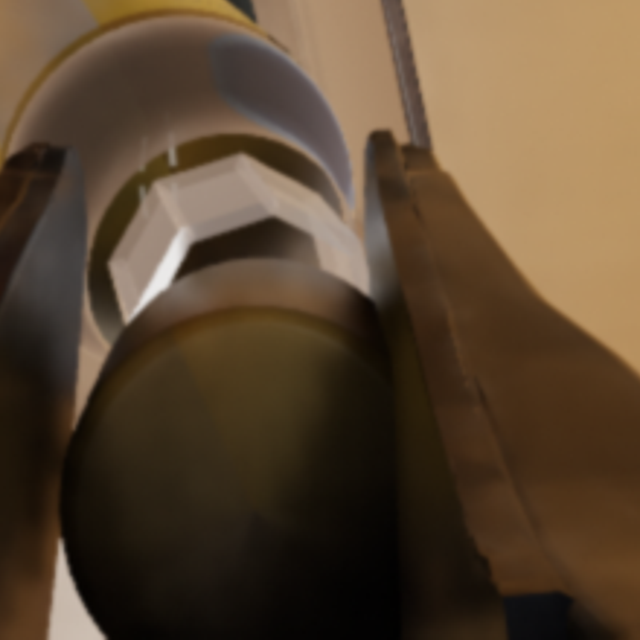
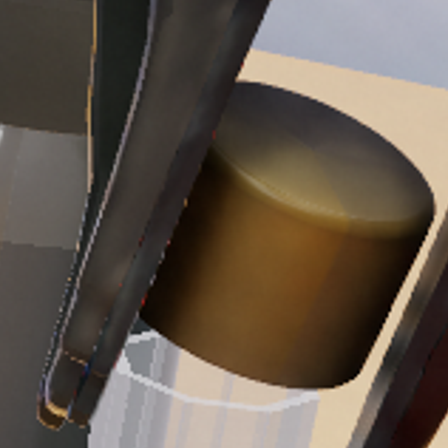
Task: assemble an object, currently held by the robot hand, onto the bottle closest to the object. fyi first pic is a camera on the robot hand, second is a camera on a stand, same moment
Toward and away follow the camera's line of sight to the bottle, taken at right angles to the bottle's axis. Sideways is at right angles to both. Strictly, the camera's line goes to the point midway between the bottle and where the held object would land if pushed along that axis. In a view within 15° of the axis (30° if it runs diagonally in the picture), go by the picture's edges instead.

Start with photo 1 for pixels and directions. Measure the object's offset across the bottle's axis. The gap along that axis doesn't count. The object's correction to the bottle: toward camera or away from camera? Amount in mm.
Toward camera, 5.8 mm.
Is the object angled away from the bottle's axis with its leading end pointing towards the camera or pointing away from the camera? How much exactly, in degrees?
11 degrees away
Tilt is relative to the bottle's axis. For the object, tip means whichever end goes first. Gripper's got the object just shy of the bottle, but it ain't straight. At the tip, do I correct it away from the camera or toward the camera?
Toward
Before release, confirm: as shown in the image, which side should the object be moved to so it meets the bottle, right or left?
Right
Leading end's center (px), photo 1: (260, 429)
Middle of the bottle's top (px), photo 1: (259, 326)
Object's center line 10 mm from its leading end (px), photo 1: (257, 469)
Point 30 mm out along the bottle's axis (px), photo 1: (350, 478)
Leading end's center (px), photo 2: (235, 313)
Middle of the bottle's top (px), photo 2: (213, 370)
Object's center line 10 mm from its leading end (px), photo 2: (275, 227)
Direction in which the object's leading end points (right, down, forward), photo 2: [-0.41, 0.82, 0.40]
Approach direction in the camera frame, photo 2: [-0.21, 0.92, 0.32]
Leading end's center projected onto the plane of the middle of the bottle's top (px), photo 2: (228, 349)
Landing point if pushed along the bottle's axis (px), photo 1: (251, 411)
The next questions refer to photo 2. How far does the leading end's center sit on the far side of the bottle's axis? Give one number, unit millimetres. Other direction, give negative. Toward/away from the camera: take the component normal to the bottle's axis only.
6.9
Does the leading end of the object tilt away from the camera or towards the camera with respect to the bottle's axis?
Away
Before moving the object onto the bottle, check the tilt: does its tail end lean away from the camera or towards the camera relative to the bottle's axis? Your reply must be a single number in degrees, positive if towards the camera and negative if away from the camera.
7
